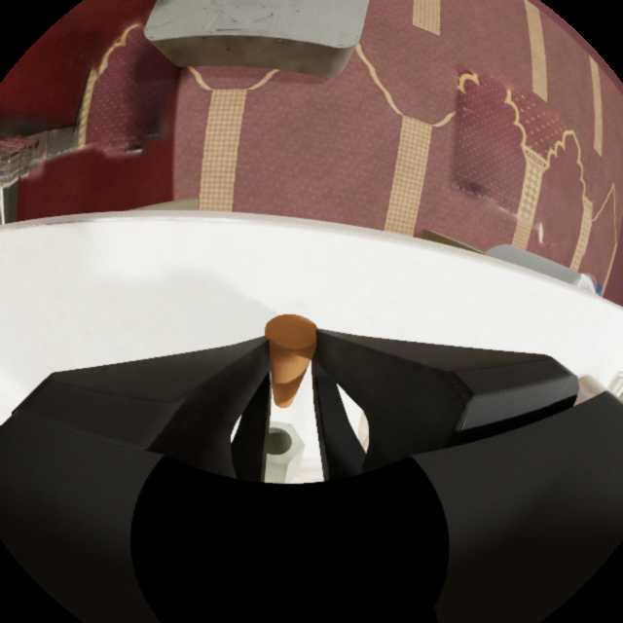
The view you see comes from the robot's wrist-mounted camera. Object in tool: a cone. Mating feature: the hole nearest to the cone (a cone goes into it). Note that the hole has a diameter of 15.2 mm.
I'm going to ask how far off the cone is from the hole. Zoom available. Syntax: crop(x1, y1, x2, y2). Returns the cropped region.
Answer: crop(180, 270, 380, 470)
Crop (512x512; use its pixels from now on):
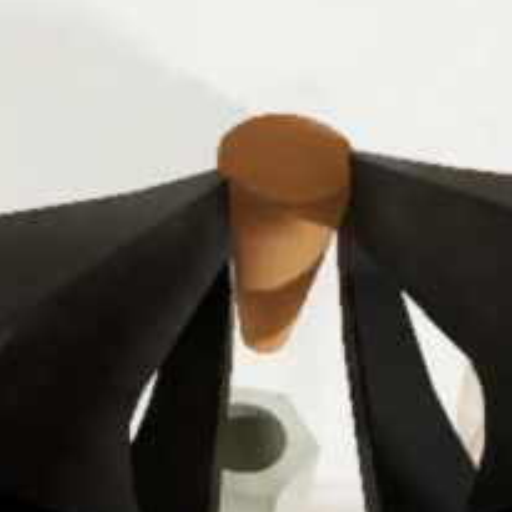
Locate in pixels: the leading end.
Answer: [263, 337]
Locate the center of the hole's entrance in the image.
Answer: [242, 437]
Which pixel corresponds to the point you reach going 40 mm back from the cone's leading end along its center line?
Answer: [289, 154]
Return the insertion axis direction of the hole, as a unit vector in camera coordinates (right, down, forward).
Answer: [-0.15, 0.89, 0.43]
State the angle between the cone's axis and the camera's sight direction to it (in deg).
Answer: 33°
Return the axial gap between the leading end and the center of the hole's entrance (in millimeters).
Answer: 18.1 mm
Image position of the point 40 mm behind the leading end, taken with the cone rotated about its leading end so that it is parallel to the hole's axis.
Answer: [292, 119]
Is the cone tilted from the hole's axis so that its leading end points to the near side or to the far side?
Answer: far side
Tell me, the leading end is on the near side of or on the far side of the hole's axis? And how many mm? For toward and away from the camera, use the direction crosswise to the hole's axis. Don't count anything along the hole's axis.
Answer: far side, 7.3 mm
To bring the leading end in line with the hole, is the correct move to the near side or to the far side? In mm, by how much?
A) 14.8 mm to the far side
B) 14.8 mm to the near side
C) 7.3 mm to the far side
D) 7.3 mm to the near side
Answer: D
